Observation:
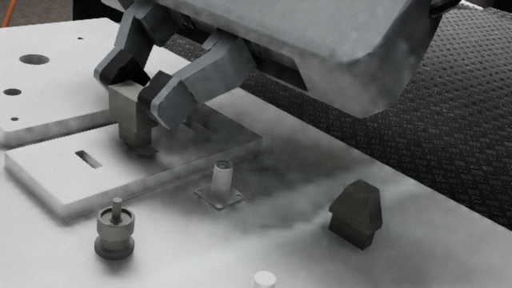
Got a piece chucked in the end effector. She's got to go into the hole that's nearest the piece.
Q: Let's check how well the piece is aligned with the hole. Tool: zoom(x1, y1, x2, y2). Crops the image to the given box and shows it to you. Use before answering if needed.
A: zoom(70, 60, 190, 180)
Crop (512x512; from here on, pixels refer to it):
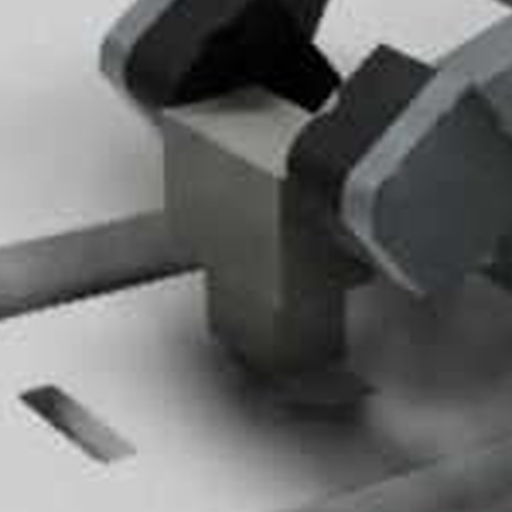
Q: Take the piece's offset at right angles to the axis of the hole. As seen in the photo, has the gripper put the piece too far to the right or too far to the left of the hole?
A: It has put it too far to the left.
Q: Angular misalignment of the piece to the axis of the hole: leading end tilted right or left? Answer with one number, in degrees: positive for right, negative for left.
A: +4
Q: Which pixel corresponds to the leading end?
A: x=271, y=341
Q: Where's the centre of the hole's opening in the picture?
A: x=293, y=366
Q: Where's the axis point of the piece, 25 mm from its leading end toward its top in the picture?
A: x=267, y=136
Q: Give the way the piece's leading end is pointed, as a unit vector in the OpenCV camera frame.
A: [-0.09, 0.87, 0.49]
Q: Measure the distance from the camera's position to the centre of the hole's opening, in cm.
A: 28.5 cm
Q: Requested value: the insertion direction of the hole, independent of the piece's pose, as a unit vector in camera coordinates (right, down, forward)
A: [-0.16, 0.88, 0.45]
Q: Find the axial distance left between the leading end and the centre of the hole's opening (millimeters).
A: 2.5 mm
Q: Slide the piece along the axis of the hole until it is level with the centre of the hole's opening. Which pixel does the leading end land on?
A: x=269, y=361
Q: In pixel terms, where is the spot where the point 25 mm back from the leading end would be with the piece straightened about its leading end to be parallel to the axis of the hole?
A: x=285, y=135
